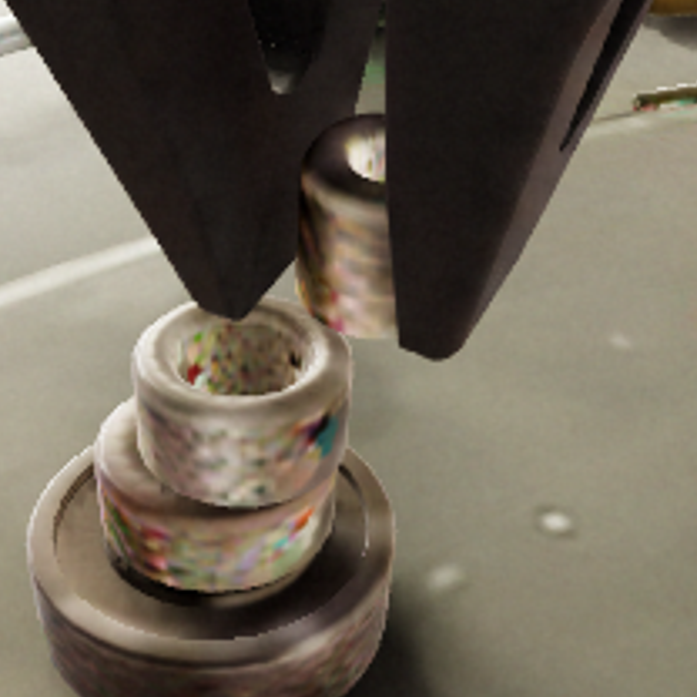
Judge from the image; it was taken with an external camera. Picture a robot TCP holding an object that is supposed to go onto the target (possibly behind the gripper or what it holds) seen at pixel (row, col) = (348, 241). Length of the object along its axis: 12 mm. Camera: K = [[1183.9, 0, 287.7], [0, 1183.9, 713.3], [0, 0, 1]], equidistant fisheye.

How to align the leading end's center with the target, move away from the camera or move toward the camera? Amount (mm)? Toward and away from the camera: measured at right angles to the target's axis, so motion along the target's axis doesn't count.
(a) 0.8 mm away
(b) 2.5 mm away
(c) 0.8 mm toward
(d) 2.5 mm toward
d
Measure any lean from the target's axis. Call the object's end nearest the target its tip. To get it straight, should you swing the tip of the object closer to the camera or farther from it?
closer
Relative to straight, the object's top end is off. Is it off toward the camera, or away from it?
toward
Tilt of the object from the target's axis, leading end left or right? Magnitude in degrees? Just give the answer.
0 degrees
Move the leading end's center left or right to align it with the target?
Left
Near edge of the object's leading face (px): (374, 347)
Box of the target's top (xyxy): [131, 287, 353, 417]
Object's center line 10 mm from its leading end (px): (382, 181)
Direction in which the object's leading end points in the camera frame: [0.00, 0.44, 0.90]
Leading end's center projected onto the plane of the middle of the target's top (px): (370, 332)
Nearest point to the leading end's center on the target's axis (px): (241, 305)
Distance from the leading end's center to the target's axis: 9.6 mm
